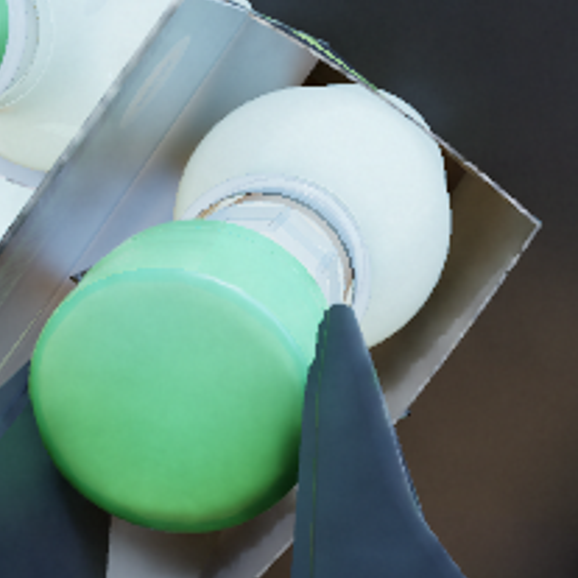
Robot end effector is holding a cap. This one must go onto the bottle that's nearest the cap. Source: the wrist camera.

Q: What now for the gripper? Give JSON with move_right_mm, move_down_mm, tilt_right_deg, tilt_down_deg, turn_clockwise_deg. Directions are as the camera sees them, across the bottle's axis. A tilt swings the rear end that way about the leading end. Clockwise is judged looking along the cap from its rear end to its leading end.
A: {"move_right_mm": 1.1, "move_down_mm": -1.1, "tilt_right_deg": -2, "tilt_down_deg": -5, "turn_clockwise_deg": 0}
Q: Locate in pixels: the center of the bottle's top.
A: (240, 306)
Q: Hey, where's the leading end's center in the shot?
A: (204, 345)
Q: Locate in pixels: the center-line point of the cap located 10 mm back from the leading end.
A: (184, 381)
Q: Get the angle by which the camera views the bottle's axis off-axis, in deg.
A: 16
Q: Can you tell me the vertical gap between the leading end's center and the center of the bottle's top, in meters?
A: 0.0136
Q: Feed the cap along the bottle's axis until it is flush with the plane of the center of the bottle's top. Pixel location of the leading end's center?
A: (231, 315)
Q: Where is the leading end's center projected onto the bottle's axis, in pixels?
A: (215, 335)
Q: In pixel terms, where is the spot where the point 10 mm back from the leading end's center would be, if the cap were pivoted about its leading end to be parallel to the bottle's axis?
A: (180, 372)
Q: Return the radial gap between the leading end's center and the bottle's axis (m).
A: 0.0015
